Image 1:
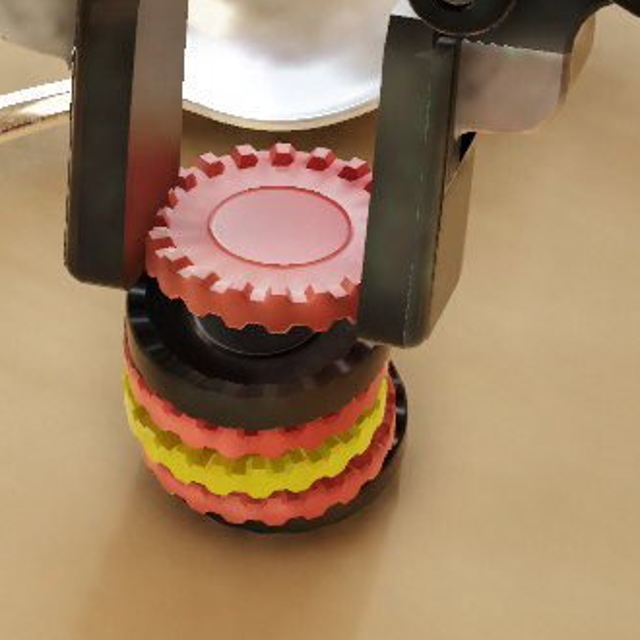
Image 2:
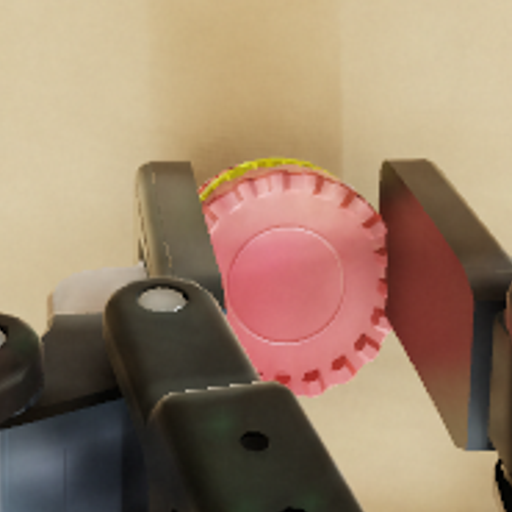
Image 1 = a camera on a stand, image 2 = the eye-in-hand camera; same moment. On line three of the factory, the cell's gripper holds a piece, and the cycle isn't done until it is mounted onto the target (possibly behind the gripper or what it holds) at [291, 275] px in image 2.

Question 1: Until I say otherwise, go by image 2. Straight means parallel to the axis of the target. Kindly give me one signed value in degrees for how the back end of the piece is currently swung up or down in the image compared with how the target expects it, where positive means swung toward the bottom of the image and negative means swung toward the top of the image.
+15°
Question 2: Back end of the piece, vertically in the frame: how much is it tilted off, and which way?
15°, down
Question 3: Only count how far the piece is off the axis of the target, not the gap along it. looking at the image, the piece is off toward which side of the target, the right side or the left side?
the left side
